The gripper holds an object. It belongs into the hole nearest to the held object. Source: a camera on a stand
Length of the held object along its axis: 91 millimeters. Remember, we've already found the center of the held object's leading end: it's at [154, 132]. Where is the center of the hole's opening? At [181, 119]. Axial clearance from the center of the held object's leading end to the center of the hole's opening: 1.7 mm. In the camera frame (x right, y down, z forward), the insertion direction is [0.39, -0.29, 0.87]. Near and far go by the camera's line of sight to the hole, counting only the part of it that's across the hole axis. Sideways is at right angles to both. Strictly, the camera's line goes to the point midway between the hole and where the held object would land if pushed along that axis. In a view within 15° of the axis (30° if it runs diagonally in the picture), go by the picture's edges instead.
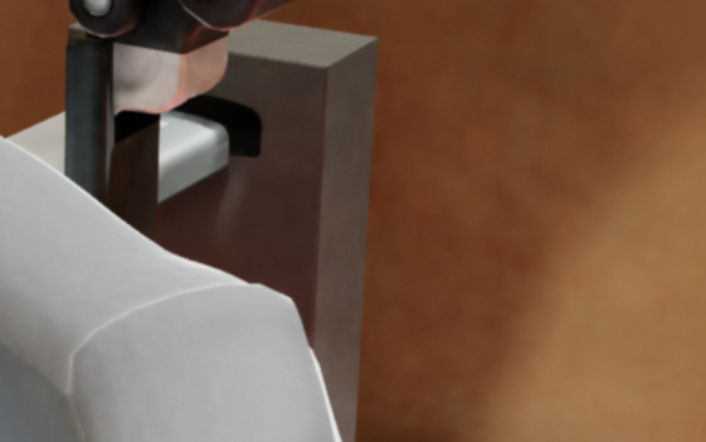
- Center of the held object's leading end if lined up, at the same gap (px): [177, 122]
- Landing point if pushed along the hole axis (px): [158, 130]
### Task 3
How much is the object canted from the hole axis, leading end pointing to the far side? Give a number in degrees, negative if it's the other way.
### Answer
0
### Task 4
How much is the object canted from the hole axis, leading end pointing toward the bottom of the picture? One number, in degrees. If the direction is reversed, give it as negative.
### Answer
1
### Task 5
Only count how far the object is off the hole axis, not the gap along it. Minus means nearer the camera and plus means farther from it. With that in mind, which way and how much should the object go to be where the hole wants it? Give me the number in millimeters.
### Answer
-5 mm
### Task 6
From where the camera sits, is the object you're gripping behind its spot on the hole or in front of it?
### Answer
Behind
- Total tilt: 1°
